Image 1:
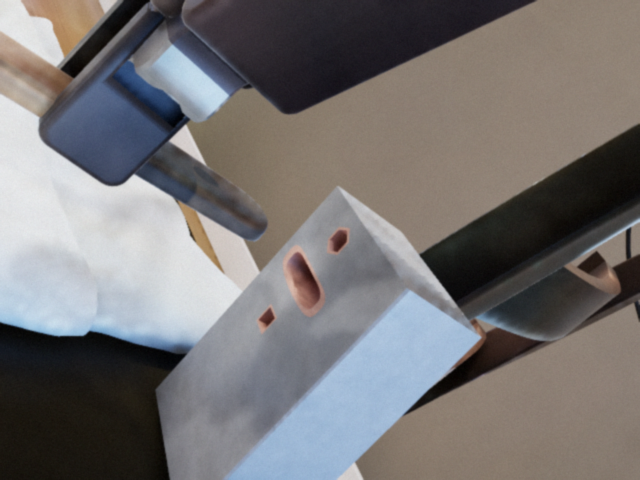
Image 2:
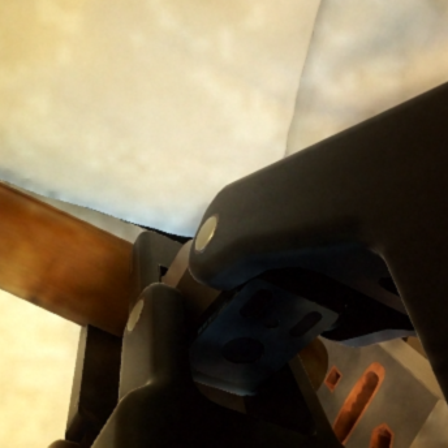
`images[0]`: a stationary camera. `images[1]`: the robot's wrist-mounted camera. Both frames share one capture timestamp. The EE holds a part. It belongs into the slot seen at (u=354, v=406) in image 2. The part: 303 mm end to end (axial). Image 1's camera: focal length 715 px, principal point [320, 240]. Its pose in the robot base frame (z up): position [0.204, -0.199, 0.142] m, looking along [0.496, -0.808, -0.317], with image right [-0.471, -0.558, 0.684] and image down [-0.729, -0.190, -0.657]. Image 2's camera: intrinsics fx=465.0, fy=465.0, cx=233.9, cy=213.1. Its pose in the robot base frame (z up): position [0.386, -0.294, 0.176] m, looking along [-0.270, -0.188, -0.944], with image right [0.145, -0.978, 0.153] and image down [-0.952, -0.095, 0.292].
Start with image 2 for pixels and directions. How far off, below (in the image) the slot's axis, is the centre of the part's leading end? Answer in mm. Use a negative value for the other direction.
-2.3
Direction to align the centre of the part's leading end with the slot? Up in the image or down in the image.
Down
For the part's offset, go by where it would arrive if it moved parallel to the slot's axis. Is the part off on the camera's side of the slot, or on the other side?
the camera's side
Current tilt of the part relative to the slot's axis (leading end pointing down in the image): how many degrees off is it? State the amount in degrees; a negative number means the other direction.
1
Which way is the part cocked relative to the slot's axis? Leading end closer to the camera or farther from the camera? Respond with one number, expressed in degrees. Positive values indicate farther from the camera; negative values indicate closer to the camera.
0
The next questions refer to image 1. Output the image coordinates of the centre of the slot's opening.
[301, 280]
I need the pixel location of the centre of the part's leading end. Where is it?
[258, 224]
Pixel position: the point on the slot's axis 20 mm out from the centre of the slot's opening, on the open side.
[248, 248]
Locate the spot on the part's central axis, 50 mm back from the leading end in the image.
[96, 124]
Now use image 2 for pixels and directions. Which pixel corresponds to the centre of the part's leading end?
[315, 380]
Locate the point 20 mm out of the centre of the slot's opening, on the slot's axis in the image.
[300, 382]
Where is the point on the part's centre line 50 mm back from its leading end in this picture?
[153, 305]
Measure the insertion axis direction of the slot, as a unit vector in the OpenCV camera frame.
[0.85, 0.45, 0.28]
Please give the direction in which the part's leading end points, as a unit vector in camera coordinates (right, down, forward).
[0.84, 0.46, 0.27]
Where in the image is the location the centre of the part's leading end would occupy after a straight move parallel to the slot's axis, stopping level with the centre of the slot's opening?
[371, 405]
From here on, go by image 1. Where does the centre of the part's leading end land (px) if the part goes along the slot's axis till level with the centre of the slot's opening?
[310, 257]
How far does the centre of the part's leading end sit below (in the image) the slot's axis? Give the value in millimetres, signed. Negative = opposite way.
-7.0
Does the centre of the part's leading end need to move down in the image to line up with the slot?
Yes
